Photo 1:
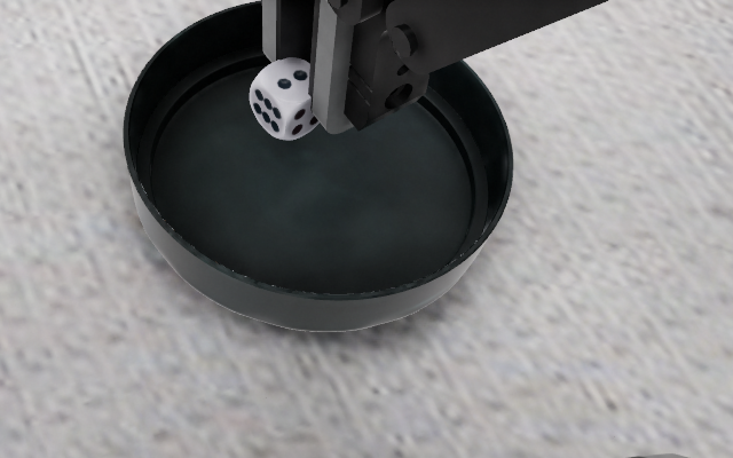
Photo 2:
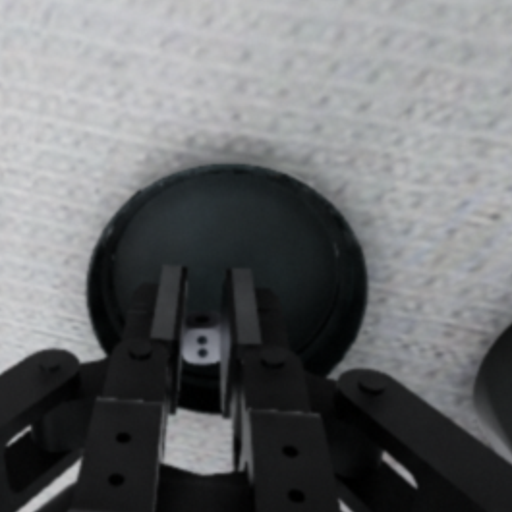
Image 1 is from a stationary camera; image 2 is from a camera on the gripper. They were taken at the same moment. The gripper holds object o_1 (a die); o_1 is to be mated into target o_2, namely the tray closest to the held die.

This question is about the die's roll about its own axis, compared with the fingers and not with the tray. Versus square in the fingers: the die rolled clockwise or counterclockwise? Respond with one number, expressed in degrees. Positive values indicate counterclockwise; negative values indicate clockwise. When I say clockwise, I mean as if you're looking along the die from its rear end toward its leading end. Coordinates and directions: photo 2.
6
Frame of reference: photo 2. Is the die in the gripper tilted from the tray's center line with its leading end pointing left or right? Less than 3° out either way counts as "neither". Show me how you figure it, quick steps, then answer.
Leading end at (203, 327)
10 mm back along its center line: (202, 344)
If it were straight, that would be at (202, 344)
The difference has a component of 0.5 px right
At about 3.61 px/mm, that's 0.5 / 3.61 = 0.1 mm
Its rear end leans asin(0.1 / 10) = 1° that way, so its leading end points left
Answer: neither
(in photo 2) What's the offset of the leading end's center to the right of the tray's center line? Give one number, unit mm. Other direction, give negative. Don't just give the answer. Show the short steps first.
Leading end at (203, 327), tray at (220, 303)
Gap along the axis ≈ 3.6 mm
Pushed straight in, it lands at (203, 321)
Its miss has a component of 16.8 px left
Scale that way ≈ 3.42 px/mm
Offset = 16.8 / 3.42 = 4.9 mm
Answer: -4.9
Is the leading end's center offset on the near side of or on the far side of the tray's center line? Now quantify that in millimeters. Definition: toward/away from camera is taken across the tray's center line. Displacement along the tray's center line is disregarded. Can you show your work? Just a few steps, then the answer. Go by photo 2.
Photo 2: leading end at (203, 327), tray at (220, 303)
Photo 1: leading end at (286, 117), tray at (323, 132)
Let g be the gap along the axis, d the offset away from photo 2's camera, and s the offset to the right in photo 2
s ≈ -4.9 mm
In photo 2 it looks 7.1 mm out along the axis: 0.43 g + 0.9 d + 0.03 s = 7.1
In photo 1 it looks 1.7 mm out along the axis: 0.66 g - 0.53 d - 0.53 s = 1.7
Solving: g = 3.7 mm, d = 6.3 mm
Answer: 6.3 mm to the far side
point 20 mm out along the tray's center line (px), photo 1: (335, 65)
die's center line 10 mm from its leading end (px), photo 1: (291, 84)
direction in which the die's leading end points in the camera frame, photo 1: [-0.16, 0.57, 0.81]
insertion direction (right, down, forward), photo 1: [-0.15, 0.58, 0.80]
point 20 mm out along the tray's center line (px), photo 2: (220, 336)
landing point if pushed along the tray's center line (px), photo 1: (284, 129)
